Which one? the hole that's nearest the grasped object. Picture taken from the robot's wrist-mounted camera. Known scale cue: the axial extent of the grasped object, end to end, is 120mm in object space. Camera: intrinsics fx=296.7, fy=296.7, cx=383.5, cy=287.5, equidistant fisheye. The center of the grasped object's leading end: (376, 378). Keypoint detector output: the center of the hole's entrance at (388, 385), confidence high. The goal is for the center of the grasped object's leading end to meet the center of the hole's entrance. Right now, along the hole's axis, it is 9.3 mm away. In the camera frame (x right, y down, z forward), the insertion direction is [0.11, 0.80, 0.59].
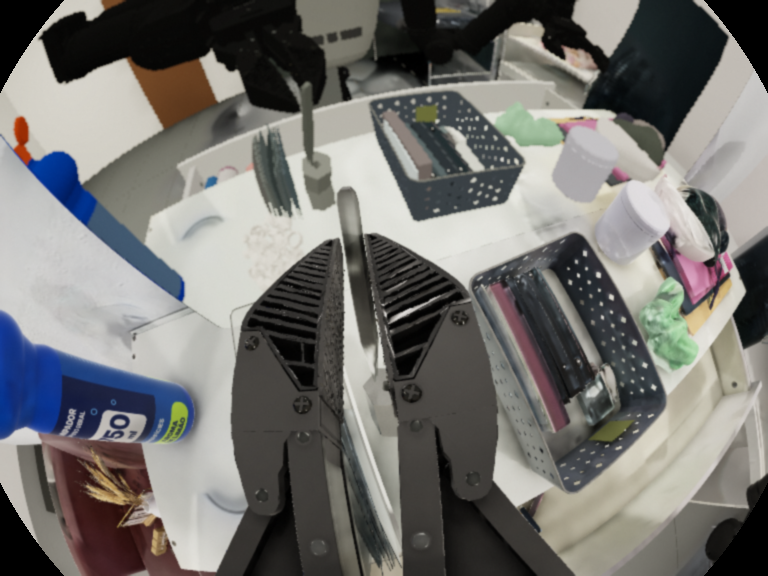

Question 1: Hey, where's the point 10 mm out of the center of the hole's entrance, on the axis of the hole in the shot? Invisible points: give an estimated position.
(387, 376)

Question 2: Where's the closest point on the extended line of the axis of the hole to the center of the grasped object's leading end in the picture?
(387, 377)

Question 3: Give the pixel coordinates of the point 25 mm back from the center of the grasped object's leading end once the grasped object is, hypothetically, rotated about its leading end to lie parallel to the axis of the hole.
(370, 352)

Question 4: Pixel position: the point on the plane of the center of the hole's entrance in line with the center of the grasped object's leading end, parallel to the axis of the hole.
(377, 386)

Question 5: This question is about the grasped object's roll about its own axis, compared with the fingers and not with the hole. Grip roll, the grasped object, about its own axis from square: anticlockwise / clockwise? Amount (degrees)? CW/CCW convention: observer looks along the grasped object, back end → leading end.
Can't tell exactly from this view: somewhere between 31.0 degrees clockwise and 2.0 degrees clockwise. I'd look again from closer, or from another side.

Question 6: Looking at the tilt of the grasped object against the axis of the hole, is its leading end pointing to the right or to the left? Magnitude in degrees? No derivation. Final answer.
left, 1.1 degrees

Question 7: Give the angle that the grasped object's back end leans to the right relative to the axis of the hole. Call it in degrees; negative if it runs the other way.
1.1

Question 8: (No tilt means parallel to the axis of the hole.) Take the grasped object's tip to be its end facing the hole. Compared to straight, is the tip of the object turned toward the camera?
No
